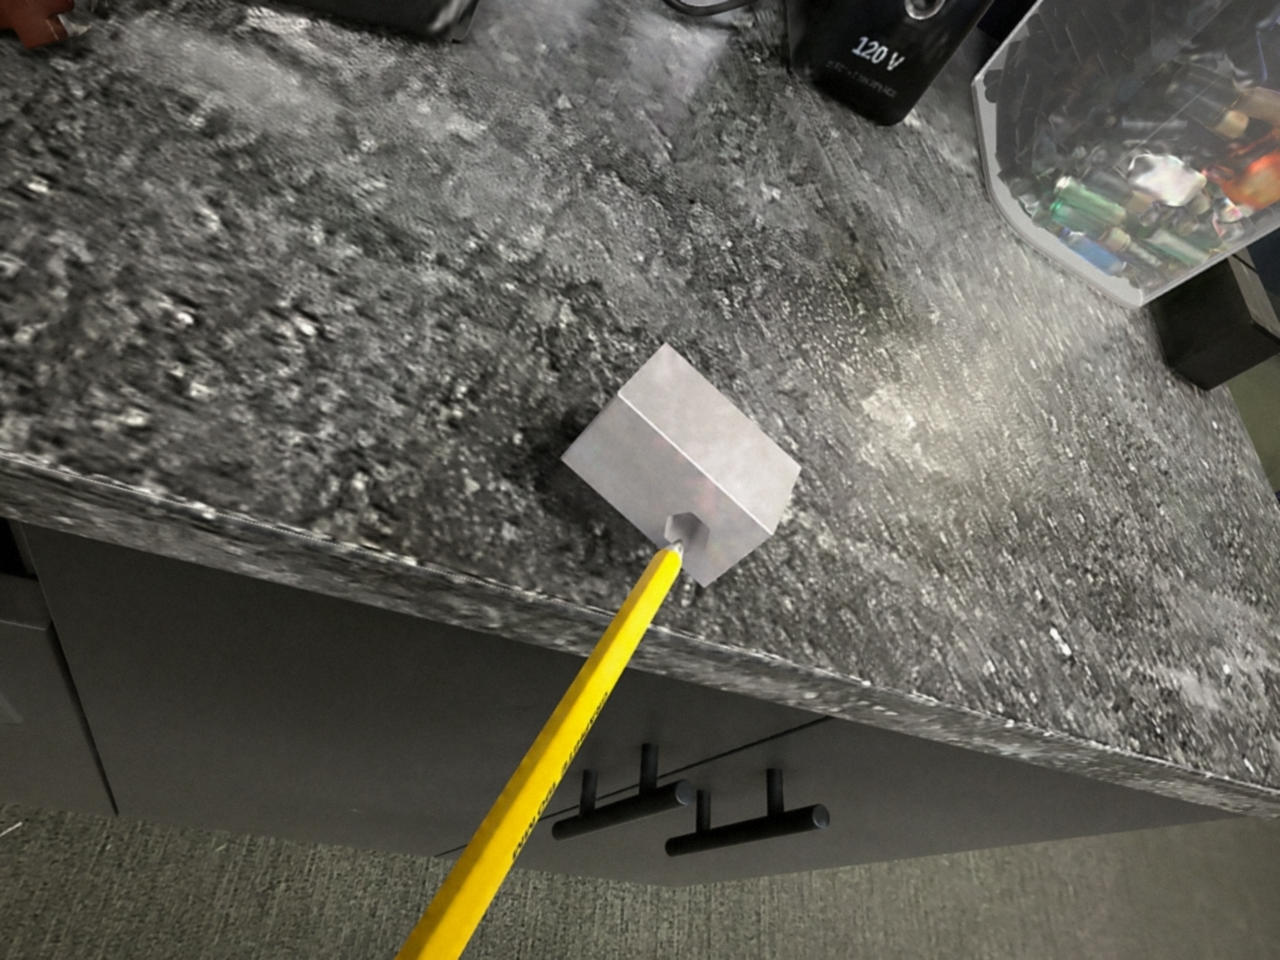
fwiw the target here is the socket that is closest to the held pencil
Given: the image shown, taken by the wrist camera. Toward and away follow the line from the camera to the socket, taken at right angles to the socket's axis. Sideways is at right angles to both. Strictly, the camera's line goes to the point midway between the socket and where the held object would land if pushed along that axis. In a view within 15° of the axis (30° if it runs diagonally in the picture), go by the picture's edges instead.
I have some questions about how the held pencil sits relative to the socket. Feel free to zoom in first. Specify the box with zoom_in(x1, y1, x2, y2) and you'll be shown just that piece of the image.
zoom_in(600, 490, 750, 640)
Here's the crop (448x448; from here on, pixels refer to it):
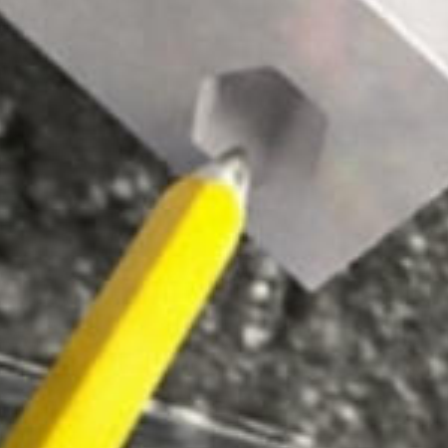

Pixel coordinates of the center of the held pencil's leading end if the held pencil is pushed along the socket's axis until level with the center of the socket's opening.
(247, 141)

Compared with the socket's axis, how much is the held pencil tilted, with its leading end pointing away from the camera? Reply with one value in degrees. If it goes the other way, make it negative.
5

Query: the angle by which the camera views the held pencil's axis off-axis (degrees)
34°

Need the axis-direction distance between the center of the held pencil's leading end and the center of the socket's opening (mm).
2.1 mm

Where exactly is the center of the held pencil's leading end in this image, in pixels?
(240, 153)

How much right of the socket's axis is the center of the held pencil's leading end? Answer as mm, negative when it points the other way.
-0.3

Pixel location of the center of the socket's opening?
(259, 128)

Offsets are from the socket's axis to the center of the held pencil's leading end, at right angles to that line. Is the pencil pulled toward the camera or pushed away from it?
pushed

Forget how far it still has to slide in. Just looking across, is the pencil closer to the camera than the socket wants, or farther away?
farther away

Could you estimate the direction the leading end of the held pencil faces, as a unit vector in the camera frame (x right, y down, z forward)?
[0.34, -0.42, 0.84]
